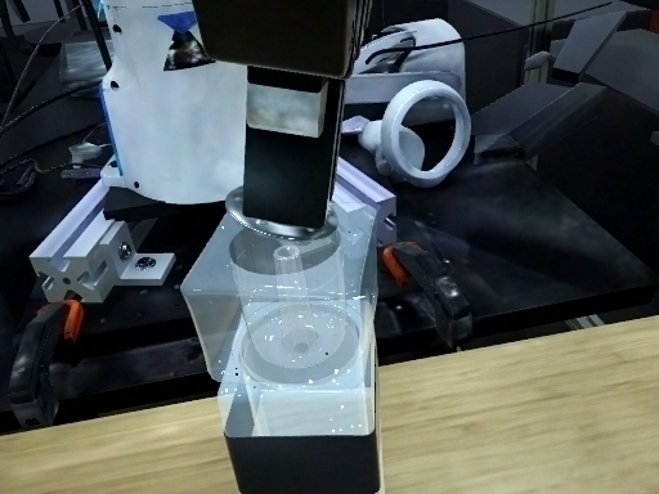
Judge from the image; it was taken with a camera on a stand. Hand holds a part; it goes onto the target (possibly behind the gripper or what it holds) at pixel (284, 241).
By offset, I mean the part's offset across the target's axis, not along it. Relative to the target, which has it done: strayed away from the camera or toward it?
away
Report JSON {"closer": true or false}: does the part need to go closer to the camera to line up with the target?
{"closer": true}
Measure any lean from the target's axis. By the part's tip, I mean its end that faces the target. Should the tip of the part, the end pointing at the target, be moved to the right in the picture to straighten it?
Yes
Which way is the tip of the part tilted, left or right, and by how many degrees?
Left, 18 degrees
